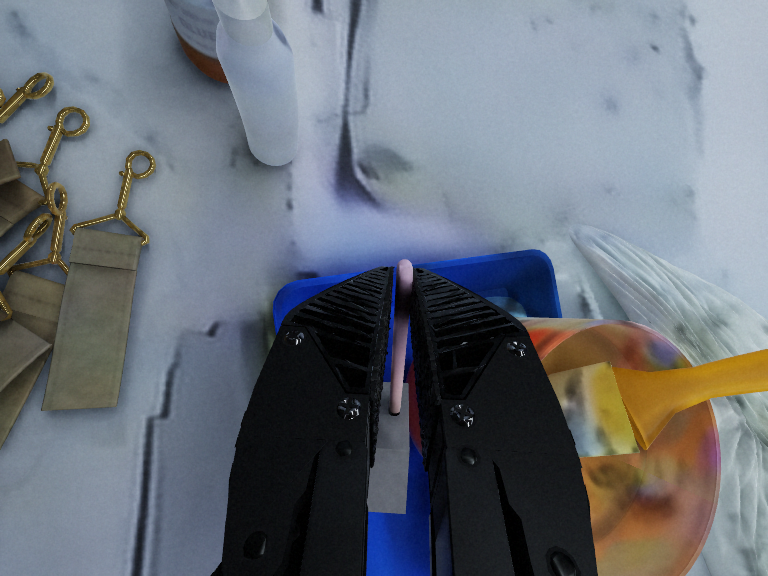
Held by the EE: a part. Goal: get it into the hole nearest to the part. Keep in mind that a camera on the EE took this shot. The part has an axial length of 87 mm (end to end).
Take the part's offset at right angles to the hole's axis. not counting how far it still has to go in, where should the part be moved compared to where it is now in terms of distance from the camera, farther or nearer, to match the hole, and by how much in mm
farther, 2 mm
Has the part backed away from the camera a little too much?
No
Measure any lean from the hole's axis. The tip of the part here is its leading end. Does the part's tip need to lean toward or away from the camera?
It needs to lean toward the camera.
